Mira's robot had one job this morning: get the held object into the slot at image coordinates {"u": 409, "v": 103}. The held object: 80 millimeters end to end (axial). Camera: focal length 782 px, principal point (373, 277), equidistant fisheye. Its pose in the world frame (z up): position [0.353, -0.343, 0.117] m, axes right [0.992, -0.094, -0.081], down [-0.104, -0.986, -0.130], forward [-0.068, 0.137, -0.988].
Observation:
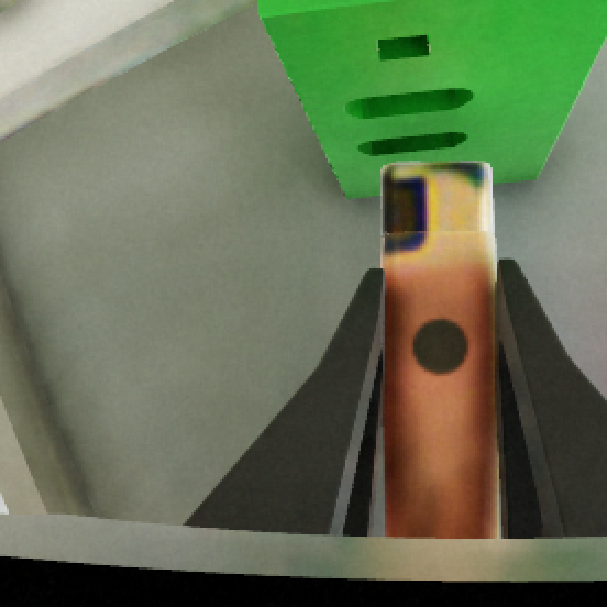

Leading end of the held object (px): (436, 165)

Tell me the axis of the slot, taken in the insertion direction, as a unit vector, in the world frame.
[0.00, 1.00, 0.00]
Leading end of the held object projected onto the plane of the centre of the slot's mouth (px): (431, 122)

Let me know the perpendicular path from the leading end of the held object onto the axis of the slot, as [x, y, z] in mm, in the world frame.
[-4.1, 0.0, 12.3]
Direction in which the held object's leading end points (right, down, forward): [-0.01, -0.99, 0.11]
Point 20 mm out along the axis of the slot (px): (420, 205)

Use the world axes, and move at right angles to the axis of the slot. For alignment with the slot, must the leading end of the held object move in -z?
No

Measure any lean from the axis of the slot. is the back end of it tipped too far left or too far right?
left

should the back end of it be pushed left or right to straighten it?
right
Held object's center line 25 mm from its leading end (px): (439, 288)

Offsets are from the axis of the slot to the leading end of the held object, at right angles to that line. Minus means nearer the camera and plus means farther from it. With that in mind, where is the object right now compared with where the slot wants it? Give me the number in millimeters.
+12.4 mm

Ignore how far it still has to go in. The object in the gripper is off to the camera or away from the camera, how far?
Away from the camera, 12.4 mm.

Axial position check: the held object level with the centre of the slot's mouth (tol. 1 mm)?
No
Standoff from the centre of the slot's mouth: 9.4 mm
